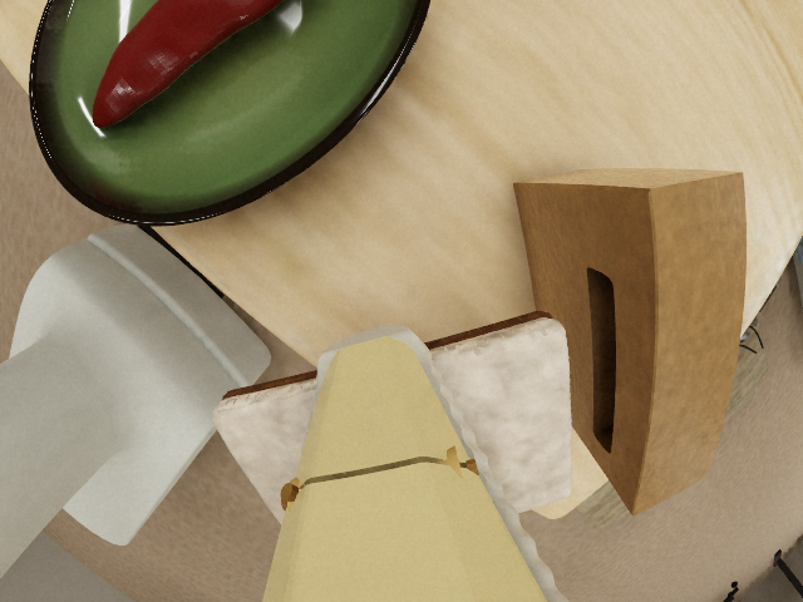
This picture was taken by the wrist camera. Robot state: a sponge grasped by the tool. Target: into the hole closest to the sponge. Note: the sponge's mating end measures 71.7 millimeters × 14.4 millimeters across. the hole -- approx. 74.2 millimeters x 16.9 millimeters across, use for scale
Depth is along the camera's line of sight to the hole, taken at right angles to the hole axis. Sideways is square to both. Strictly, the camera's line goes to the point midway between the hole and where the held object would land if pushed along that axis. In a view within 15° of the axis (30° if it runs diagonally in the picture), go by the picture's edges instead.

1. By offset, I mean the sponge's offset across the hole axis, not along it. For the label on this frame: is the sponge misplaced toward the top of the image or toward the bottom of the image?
Bottom
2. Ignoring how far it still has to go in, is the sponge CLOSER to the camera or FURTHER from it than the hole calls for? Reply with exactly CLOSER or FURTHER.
CLOSER
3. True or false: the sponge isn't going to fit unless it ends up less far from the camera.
False
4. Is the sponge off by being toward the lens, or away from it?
Toward the lens, 9 mm.
